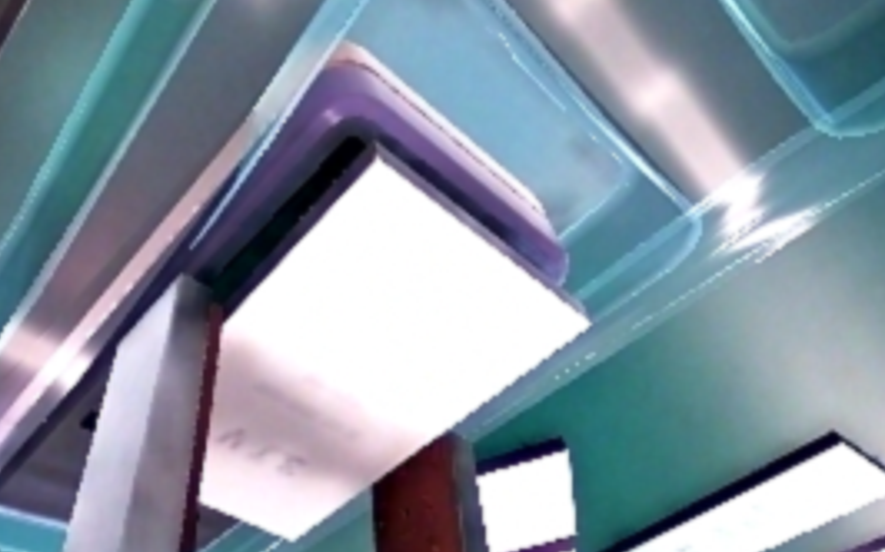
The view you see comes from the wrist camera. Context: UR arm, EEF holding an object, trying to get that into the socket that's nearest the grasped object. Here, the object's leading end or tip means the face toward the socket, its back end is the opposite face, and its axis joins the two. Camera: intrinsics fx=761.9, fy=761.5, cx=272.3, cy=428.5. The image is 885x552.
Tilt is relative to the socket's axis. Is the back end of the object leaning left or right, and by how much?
Left, 5°
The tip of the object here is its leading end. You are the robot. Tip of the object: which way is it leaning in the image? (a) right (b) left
a
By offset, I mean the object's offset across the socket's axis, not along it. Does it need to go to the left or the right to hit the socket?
left
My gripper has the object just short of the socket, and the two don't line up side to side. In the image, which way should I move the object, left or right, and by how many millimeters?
Left, 3.2 mm
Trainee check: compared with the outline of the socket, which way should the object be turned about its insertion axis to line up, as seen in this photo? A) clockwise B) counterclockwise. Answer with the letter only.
A
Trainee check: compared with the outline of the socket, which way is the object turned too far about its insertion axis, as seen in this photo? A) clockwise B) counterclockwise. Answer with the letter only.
B
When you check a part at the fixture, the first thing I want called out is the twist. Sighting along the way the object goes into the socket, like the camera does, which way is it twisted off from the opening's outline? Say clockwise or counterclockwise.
counterclockwise
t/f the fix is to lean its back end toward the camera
false
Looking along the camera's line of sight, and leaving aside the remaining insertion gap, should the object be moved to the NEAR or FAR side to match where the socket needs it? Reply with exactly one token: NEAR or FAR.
FAR
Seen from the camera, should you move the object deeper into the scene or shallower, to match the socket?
Deeper
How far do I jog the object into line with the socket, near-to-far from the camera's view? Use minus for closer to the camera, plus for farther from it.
+1.9 mm
